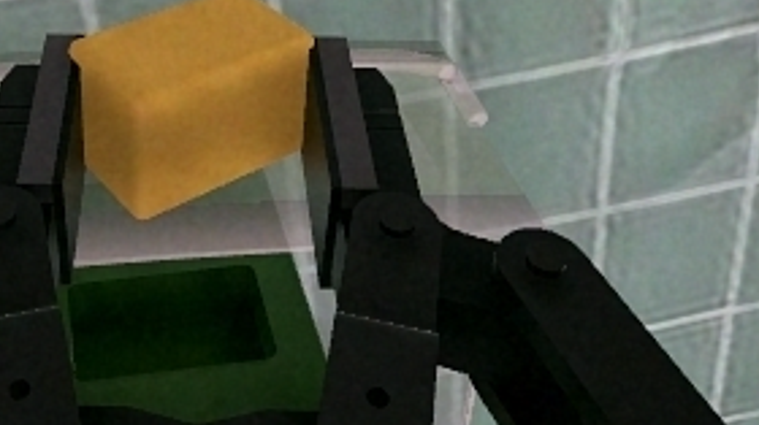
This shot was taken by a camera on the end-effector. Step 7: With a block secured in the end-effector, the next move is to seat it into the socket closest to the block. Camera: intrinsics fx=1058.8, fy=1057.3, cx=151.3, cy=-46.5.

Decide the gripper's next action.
Turn the block 26° clockwise, as seen from its back end. Shift the block 0.0049 m left and 0.0050 m toward the camera. Then guide it straight in.
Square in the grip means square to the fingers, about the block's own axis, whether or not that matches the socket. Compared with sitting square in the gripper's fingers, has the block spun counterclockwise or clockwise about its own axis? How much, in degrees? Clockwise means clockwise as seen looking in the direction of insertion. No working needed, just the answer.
Counterclockwise, 35°
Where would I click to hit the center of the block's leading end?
(191, 152)
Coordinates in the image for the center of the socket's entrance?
(168, 319)
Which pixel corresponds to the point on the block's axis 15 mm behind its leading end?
(191, 81)
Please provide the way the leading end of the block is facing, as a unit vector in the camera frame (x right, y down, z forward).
[0.01, 0.89, 0.46]
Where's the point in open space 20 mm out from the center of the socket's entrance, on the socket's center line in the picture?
(165, 239)
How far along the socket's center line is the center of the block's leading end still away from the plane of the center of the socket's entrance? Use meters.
0.0353 m
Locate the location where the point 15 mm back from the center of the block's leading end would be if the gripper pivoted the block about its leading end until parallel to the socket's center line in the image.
(189, 82)
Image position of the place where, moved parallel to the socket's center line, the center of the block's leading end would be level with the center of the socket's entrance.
(193, 298)
